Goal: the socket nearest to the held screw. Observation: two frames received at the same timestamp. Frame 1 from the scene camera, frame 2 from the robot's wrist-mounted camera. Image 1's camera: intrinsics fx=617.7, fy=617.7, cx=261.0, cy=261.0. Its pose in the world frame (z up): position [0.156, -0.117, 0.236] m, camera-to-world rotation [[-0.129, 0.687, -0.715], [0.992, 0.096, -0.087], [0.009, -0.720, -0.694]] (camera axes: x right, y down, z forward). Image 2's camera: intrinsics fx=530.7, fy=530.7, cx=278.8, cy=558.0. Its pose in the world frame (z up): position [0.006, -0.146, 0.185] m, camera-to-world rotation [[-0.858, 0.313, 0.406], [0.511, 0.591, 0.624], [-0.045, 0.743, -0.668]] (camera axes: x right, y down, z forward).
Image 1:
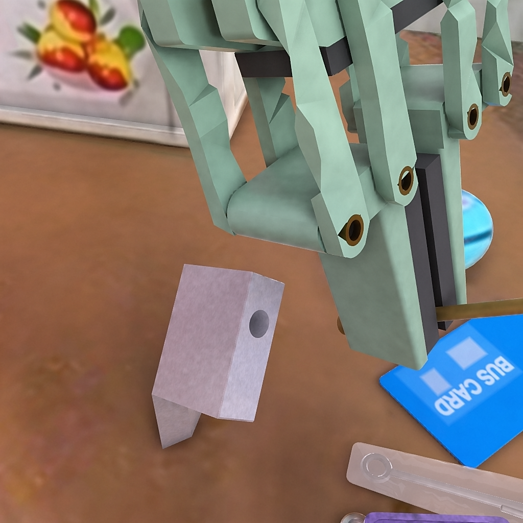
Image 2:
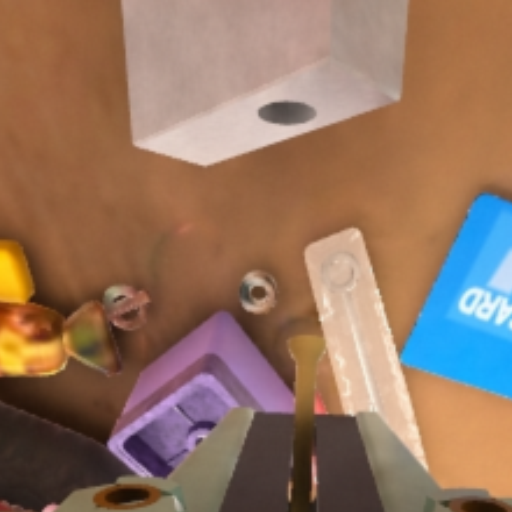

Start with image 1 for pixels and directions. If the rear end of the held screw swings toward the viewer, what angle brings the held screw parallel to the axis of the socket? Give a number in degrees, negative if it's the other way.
-12

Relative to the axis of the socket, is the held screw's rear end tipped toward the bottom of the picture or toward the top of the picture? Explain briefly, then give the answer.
Leading end at (345, 323)
50 mm back along its center line: (487, 309)
If it were straight, that would be at (504, 351)
The difference has a component of 36.7 px toward the top of the picture
At about 4.0 px/mm, that's 36.7 / 4.0 = 9.2 mm
Its rear end leans asin(9.2 / 50) = 11° that way, so its leading end points toward the bottom of the picture
Answer: up

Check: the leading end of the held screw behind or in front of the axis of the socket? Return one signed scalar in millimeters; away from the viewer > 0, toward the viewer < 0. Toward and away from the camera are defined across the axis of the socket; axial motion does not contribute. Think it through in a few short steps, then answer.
Image 1: leading end at (345, 323), socket at (259, 323)
Image 2: leading end at (307, 341), socket at (287, 113)
Let g be the gap along the axis, d the offset away from image 1's camera, and s the offset downward in image 1
s ≈ -5.3 mm
In image 1 it looks 26.2 mm out along the axis: 0.73 g + 0.69 d + 0.01 s = 26.2
In image 2 it looks 4.4 mm across the axis (right is positive): 0.74 d - 0.67 s = 4.4
Solving: g = 34.9 mm, d = 1.1 mm
Answer: 1.1
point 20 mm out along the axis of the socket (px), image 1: (303, 332)
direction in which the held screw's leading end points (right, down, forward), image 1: [-0.59, 0.15, 0.79]
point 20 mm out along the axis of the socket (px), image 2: (285, 250)
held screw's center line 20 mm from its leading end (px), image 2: (303, 450)
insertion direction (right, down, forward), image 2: [0.01, -0.93, -0.38]
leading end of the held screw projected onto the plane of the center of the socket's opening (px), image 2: (314, 106)
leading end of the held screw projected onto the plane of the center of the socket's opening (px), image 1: (264, 309)

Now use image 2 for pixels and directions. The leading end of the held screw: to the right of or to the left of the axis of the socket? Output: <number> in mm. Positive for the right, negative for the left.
4.4

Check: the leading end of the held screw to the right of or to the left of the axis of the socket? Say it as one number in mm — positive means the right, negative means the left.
4.4
